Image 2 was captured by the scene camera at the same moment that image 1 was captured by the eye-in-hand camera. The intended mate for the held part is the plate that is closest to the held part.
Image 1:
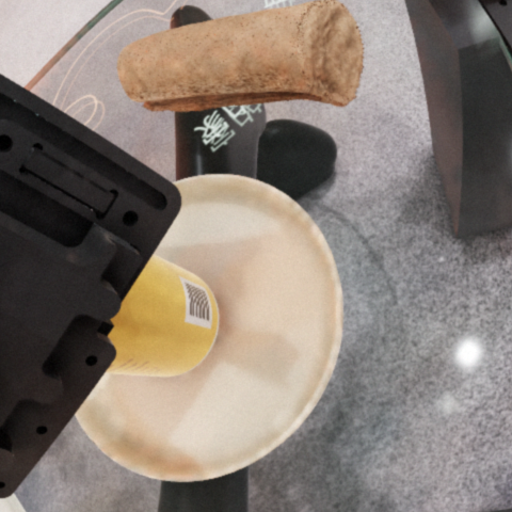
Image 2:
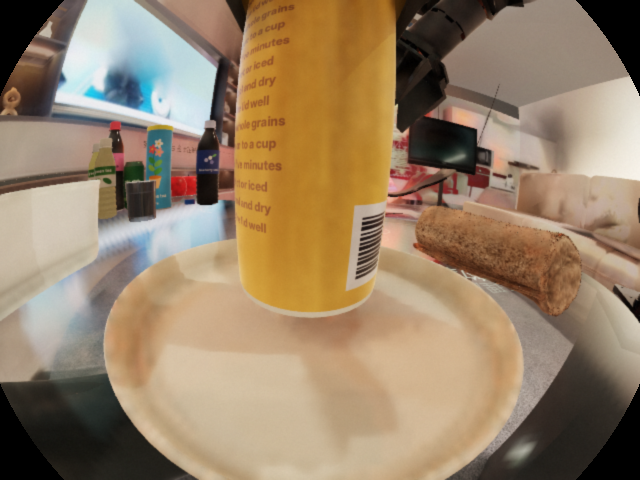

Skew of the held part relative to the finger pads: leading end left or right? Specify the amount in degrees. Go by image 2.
Right, 0.1 degrees
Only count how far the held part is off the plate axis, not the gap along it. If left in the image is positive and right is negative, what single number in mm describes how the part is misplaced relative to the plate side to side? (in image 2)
+2.5 mm
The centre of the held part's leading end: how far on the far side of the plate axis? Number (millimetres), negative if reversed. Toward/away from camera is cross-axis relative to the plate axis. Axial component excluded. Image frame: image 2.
-0.8
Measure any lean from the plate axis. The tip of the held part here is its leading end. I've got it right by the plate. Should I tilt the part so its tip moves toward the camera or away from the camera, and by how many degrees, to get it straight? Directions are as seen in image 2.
Tip toward the camera, 5.0°
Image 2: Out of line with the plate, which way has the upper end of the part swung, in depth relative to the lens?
Toward the lens
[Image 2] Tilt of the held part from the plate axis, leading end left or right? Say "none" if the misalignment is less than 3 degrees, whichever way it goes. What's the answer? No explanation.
none
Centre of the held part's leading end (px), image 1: [169, 322]
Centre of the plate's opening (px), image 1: [175, 320]
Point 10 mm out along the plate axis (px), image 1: [166, 317]
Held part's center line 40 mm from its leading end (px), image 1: [132, 313]
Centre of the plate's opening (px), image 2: [312, 284]
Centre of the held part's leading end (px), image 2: [307, 276]
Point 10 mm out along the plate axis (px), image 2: [313, 265]
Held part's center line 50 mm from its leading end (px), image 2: [312, 172]
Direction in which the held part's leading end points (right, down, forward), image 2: [-0.05, 0.94, 0.34]
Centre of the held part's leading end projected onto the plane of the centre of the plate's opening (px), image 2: [307, 284]
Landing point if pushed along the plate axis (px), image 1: [173, 324]
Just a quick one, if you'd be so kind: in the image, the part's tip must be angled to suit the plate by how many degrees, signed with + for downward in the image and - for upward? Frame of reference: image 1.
+1.9°
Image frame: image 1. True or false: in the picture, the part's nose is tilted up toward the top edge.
True
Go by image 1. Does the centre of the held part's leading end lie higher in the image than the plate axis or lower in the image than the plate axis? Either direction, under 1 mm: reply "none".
Lower
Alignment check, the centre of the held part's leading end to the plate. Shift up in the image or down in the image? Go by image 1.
Up
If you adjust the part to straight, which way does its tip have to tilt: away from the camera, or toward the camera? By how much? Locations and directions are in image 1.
Toward the camera, 4.7 degrees
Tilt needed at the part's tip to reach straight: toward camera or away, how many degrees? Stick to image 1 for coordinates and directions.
Toward, 4.7°
